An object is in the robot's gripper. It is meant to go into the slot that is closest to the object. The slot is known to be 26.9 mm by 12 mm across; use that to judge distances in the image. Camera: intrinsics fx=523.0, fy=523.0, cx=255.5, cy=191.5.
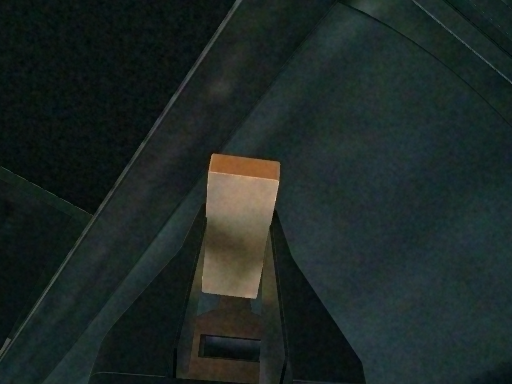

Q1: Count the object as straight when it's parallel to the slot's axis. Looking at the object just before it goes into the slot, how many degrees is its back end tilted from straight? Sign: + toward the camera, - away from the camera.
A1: +16.3°

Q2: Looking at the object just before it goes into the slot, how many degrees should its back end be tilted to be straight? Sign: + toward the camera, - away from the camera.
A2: -16.3°

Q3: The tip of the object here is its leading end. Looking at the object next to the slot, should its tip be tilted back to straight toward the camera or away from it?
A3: Its tip should be tilted back toward the camera.

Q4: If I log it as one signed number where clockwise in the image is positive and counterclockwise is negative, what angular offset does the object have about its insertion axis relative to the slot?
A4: 2.5°

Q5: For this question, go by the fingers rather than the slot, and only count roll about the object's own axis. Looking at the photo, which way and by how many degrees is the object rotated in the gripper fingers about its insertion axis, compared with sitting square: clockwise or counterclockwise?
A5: clockwise, 2.5°

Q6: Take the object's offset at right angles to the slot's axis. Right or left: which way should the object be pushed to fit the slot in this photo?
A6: It should be pushed to the right.

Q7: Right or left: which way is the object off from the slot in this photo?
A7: It's off to the left.

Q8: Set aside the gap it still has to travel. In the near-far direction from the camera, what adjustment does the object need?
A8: Move it nearer the camera.

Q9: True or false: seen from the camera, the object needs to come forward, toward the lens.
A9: True

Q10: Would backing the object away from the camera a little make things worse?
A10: Yes
